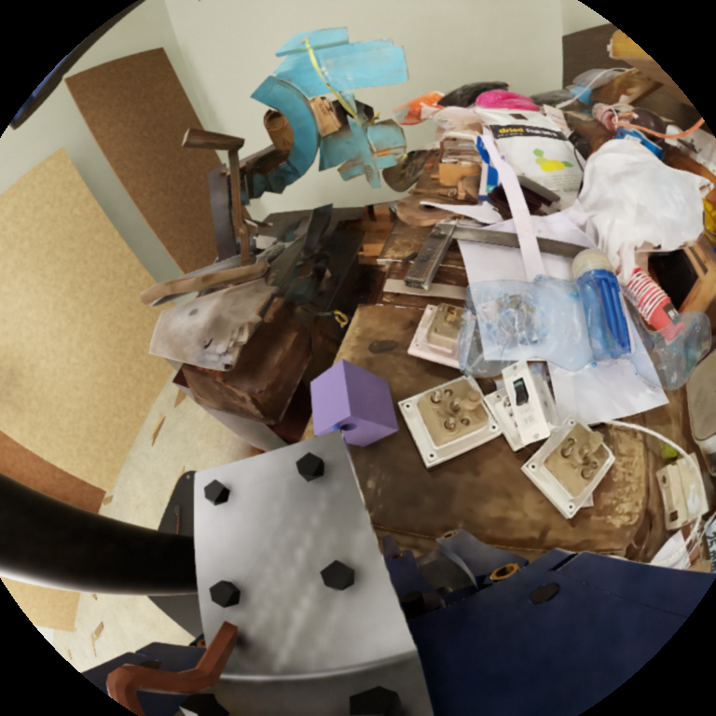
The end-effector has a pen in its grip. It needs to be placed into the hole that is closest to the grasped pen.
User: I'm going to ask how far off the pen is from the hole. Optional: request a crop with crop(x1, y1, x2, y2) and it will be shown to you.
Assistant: crop(290, 370, 390, 470)
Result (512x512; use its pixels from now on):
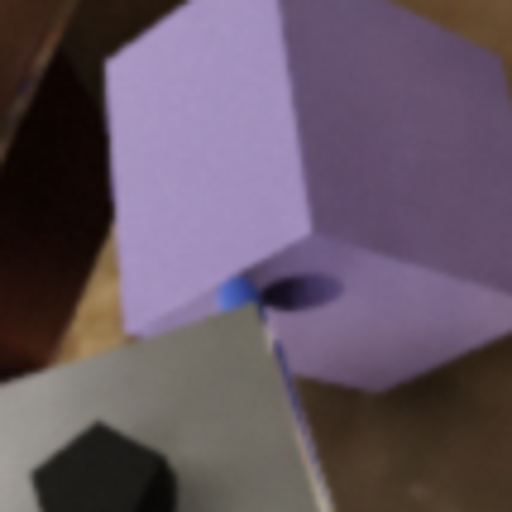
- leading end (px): (234, 286)
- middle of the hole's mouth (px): (301, 292)
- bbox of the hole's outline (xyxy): [258, 274, 344, 310]
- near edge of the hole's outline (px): (300, 274)
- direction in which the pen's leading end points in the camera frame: [-0.27, -0.62, 0.74]
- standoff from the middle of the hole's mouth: 1.8 mm
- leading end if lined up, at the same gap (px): (303, 304)
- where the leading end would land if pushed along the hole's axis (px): (233, 275)

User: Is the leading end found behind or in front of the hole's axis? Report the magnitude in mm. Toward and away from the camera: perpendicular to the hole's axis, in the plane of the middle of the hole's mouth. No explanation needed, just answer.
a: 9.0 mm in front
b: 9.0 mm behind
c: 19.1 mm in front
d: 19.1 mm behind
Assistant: a

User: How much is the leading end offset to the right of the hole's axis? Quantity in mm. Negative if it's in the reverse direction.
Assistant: -9.2

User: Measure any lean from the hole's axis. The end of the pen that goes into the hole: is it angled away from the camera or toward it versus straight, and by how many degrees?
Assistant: Away from the camera, 12°
